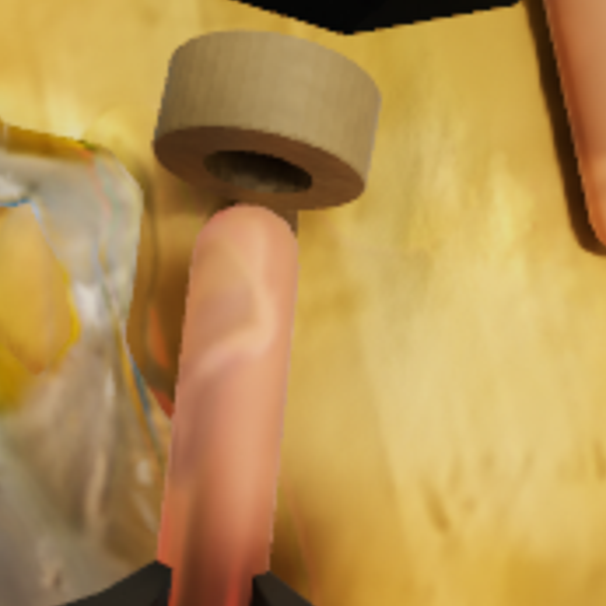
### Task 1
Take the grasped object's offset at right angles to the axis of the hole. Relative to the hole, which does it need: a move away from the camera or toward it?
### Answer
away

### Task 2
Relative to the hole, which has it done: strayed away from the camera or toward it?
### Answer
toward

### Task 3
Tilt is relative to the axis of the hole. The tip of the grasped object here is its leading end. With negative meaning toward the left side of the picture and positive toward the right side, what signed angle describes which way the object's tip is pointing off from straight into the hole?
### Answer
-5°
